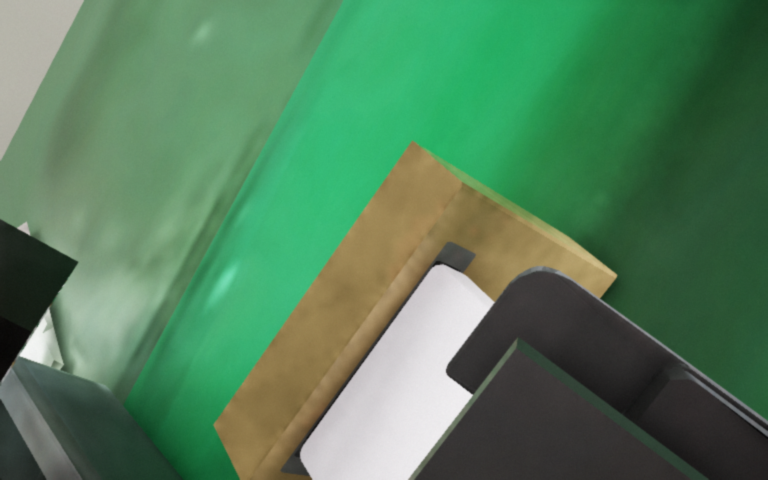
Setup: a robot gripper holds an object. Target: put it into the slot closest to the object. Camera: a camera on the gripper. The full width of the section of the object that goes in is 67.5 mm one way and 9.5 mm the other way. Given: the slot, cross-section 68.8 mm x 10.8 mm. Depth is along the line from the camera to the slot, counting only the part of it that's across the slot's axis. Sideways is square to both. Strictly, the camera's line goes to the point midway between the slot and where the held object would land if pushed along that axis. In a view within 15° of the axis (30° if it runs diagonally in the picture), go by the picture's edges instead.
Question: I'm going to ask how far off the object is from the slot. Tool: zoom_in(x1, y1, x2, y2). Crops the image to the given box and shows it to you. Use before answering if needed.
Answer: zoom_in(140, 40, 580, 480)
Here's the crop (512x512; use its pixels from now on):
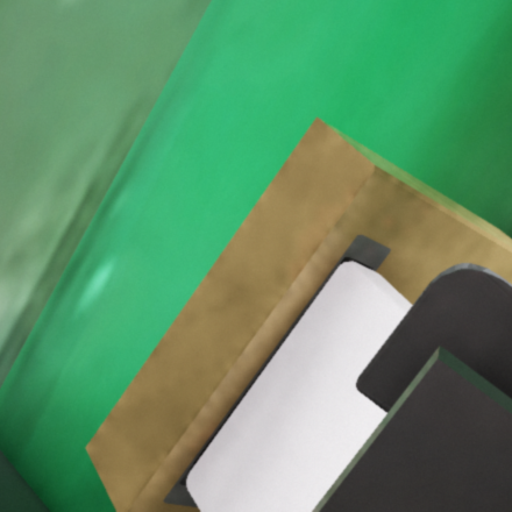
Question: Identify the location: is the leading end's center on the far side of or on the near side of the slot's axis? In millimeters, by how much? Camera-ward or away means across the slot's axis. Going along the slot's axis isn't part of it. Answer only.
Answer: 2 mm to the near side
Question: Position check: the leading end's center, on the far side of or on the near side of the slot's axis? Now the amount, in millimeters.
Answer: 2 mm to the near side
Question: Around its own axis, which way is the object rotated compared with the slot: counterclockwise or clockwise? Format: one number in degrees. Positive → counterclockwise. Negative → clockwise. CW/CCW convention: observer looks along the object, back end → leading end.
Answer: 0
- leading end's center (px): (274, 375)
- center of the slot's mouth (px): (274, 378)
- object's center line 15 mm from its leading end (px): (307, 417)
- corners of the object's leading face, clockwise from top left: (343, 256), (368, 268), (211, 483), (182, 479)
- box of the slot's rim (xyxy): [178, 255, 374, 489]
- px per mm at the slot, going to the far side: 2.6
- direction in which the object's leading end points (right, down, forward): [-0.50, -0.51, 0.70]
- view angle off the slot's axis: 52°
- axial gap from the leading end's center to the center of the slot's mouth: 1 mm
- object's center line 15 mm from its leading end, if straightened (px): (307, 417)
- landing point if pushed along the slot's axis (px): (273, 373)
